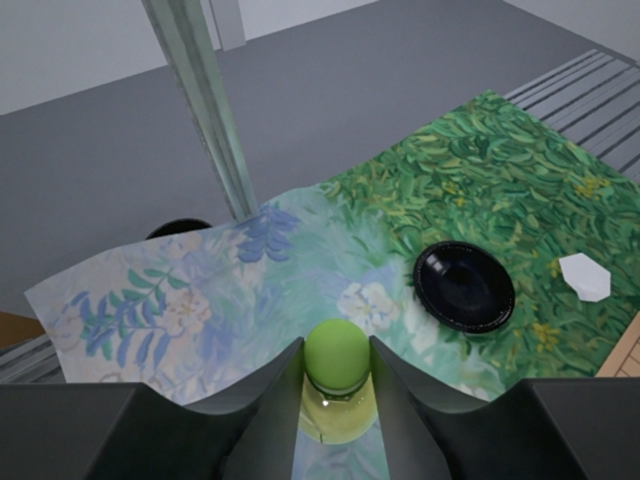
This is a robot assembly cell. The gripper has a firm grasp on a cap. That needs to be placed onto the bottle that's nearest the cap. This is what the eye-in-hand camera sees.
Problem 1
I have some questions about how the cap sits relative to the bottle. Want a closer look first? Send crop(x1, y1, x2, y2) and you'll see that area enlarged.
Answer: crop(280, 300, 410, 430)
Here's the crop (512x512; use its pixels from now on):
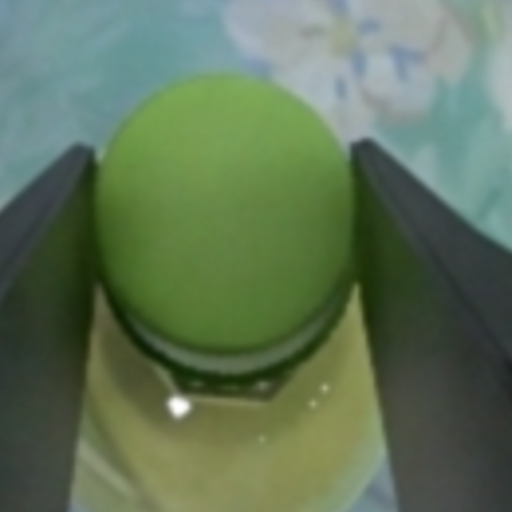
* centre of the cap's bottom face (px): [226, 236]
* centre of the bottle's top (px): [230, 283]
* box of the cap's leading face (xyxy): [95, 101, 360, 389]
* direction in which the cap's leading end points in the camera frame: [0.07, 0.53, 0.85]

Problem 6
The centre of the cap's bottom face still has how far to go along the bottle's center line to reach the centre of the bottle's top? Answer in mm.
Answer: Hard to tell from nearly end-on: roughly 1 to 18 mm. A side view would help.
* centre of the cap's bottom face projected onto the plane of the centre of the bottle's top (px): [224, 241]

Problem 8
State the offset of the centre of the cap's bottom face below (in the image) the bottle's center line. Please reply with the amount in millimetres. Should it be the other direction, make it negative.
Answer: -4.9

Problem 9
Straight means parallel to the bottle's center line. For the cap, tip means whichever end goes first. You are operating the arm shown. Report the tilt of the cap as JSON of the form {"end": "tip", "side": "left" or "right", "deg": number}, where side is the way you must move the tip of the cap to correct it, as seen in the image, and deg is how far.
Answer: {"end": "tip", "side": "left", "deg": 4}

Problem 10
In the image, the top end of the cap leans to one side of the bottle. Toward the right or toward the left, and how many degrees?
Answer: Toward the left, 4°
